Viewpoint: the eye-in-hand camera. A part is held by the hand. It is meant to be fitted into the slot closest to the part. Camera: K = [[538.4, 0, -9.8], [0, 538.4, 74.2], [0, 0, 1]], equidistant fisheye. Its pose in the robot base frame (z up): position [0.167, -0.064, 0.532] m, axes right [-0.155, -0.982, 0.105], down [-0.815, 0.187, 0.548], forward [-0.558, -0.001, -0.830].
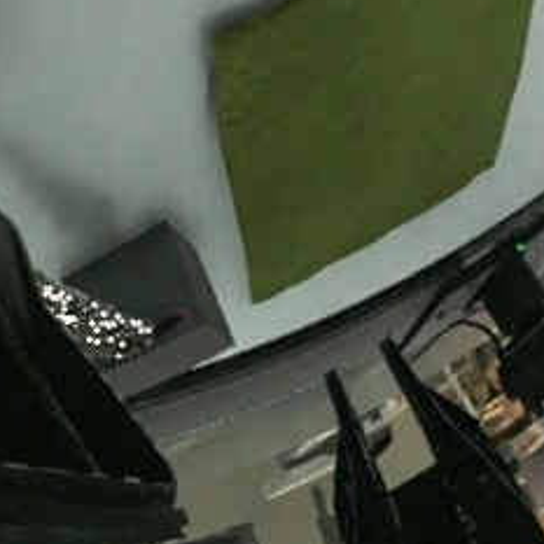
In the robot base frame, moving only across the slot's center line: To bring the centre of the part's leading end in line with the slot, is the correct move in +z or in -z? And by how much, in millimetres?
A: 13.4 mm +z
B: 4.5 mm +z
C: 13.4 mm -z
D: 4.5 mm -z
D
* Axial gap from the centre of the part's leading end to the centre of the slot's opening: 0.8 mm
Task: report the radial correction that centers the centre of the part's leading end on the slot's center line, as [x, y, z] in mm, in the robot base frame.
[3.1, -5.1, -4.5]
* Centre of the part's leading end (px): (140, 349)
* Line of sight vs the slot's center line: 30.8 degrees
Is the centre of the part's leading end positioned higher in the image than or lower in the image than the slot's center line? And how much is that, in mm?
7.5 mm lower
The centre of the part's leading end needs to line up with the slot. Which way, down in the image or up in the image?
Up
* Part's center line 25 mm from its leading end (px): (105, 330)
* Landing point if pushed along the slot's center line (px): (141, 350)
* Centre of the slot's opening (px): (152, 333)
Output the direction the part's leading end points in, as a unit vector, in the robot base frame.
[-0.84, -0.53, 0.04]
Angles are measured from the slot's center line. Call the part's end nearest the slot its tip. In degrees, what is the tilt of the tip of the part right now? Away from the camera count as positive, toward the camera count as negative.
-2.5°
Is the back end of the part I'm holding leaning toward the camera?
No.
